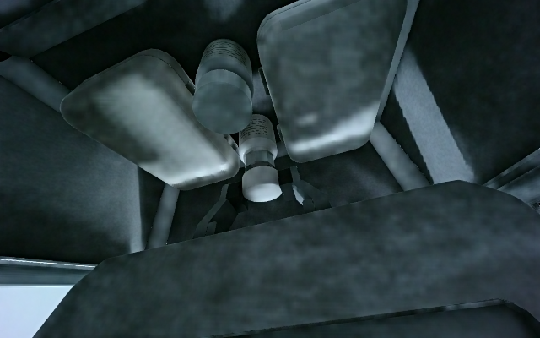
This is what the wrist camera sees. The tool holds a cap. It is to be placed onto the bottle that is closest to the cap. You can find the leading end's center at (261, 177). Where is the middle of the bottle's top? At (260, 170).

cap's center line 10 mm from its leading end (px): (262, 188)
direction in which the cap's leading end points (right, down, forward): [-0.12, -0.80, 0.58]
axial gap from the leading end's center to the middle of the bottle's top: 5.5 mm
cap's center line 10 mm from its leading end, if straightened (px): (262, 188)
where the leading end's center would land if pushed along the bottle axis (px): (260, 171)

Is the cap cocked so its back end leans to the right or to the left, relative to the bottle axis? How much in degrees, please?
0°

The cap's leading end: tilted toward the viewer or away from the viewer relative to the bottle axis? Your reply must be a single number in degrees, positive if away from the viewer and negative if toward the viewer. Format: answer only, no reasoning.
-1
